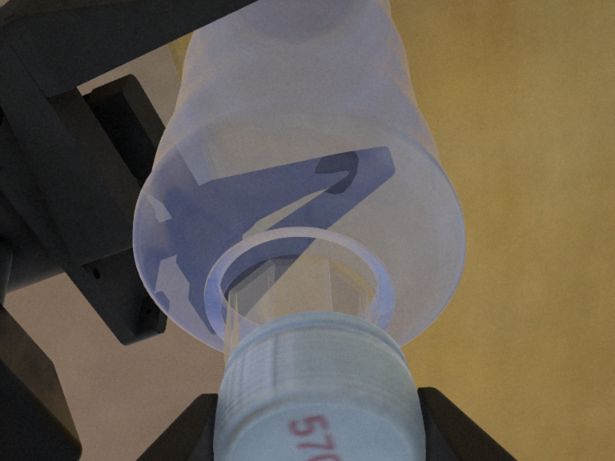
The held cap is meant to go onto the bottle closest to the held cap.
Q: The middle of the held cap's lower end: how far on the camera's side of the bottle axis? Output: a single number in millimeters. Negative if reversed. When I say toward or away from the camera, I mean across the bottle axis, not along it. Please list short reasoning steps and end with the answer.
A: Leading end at [316, 380], bottle at [299, 370]
Gap along the axis ≈ 1.9 mm
Pushed straight on, it lands at [316, 372]
Its miss has a component of 2.8 px further from the camera
Scale that way ≈ 3.92 px/mm
Offset = 2.8 / 3.92 = 0.7 mm
So: -0.7
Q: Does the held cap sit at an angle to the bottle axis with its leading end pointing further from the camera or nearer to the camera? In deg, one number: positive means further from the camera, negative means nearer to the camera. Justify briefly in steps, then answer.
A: If it were straight, the held cap would be seen about 48° from end-on
It's seen about 45° from end-on
Its tail end leans 48 - 45 = 3° nearer to the camera, so its leading end points further from the camera
So: 3
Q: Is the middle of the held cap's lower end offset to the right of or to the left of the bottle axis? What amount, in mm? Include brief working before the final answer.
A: Leading end at [316, 380], bottle at [299, 370]
Gap along the axis ≈ 1.9 mm
Pushed straight on, it lands at [316, 372]
Its miss has a component of 16.8 px to the right
Scale that way ≈ 5.71 px/mm
Offset = 16.8 / 5.71 = 2.9 mm
So: 2.9 mm right
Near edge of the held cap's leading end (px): [315, 308]
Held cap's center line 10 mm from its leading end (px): [318, 425]
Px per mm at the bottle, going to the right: 5.7
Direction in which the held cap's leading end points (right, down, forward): [-0.02, -0.54, 0.84]
